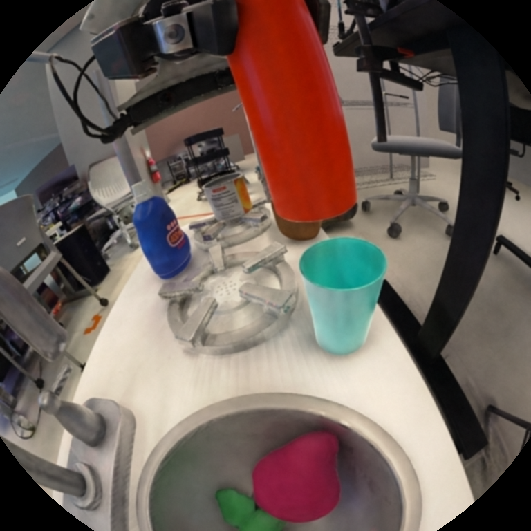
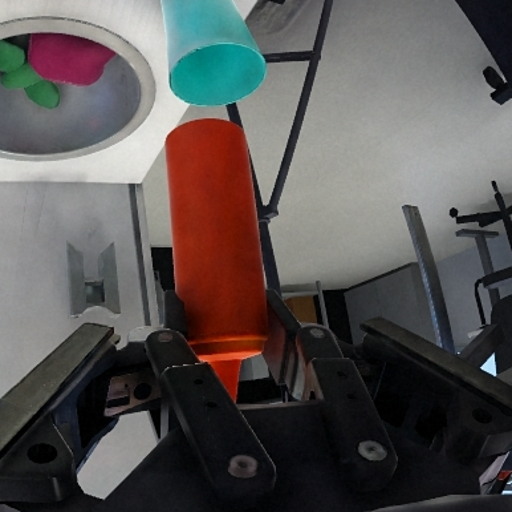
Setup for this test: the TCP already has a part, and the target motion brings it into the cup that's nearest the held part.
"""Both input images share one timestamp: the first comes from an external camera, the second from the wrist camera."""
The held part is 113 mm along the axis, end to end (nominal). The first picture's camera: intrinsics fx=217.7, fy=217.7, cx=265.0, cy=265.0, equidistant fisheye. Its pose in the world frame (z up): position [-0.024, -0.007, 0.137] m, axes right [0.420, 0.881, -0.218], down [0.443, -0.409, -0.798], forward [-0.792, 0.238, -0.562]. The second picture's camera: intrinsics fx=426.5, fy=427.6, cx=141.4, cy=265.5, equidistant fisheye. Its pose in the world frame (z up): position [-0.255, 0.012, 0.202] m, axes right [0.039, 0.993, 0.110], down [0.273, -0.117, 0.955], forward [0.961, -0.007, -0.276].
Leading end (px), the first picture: (316, 202)
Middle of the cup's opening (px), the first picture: (343, 259)
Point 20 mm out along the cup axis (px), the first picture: (341, 225)
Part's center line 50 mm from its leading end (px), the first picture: (286, 85)
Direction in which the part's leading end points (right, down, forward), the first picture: [0.28, 0.76, 0.59]
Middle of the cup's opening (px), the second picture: (218, 77)
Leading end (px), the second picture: (205, 139)
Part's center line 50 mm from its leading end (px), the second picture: (216, 248)
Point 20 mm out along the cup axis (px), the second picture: (227, 109)
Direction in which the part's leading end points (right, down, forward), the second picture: [-0.03, -0.96, 0.27]
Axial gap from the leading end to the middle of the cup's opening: 35.9 mm
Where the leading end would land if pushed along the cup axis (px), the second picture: (191, 78)
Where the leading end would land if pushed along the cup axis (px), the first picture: (323, 269)
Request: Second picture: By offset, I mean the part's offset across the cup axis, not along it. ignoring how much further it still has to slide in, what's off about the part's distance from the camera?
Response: it's too close
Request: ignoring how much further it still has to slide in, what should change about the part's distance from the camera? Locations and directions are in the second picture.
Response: make it farther
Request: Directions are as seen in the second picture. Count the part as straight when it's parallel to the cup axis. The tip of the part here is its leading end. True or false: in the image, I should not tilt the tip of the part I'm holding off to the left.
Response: False
